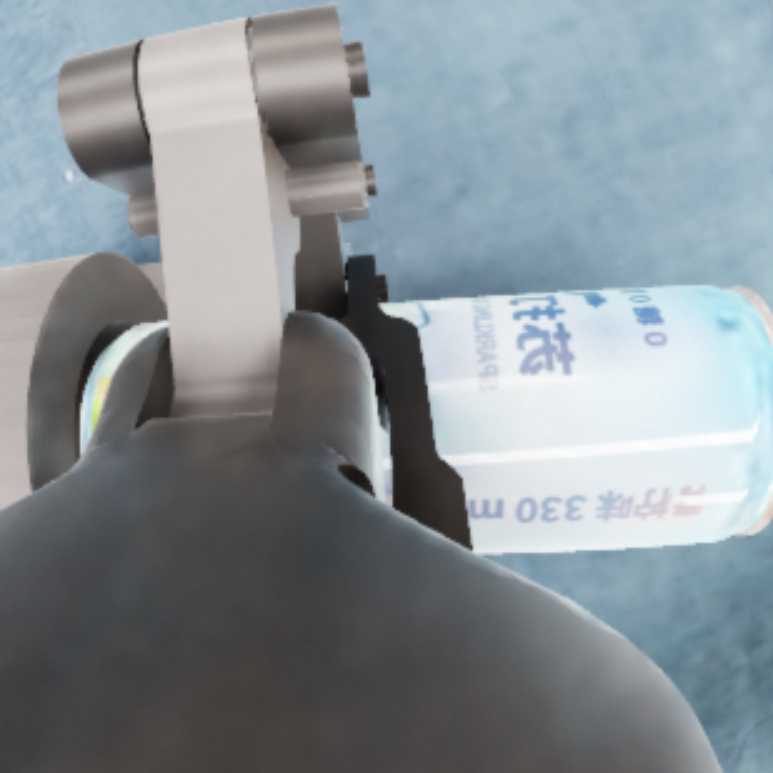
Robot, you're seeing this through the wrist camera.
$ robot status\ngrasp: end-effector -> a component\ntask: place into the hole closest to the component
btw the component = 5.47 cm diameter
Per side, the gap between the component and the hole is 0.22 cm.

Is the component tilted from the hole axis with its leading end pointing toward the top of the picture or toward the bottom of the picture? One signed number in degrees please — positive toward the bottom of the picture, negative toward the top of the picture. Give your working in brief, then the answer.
Leading end at x=130, y=433
50 mm back along its center line: x=326, y=430
If it were straight, that would be at x=328, y=427
The difference has a component of 2.8 px toward the bottom of the picture
At about 4.39 px/mm, that's 2.8 / 4.39 = 0.6 mm
Its back end leans asin(0.6 / 50) = 1° that way, so its leading end points toward the top of the picture
Answer: -1
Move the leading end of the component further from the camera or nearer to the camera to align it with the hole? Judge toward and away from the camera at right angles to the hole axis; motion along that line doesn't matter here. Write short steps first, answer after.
Leading end at x=130, y=433, hole at x=130, y=433
Gap along the axis ≈ 2.4 mm
Pushed straight in, it lands at x=121, y=433
Its miss has a component of 8.6 px nearer to the camera
Scale that way ≈ 1.67 px/mm
Offset = 8.6 / 1.67 = 5.1 mm
Answer: Further
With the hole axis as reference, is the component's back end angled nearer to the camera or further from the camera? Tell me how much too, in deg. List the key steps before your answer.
If it were straight, the component would be seen about 65° from end-on
It's seen about 61° from end-on
Its back end leans 65 - 61 = 4° nearer to the camera, so its leading end points further from the camera
Answer: Nearer, 4 degrees
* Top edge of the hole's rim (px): x=128, y=321
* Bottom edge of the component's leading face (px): x=132, y=529
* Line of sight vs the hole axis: 65 degrees
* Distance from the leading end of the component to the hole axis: 5.1 mm
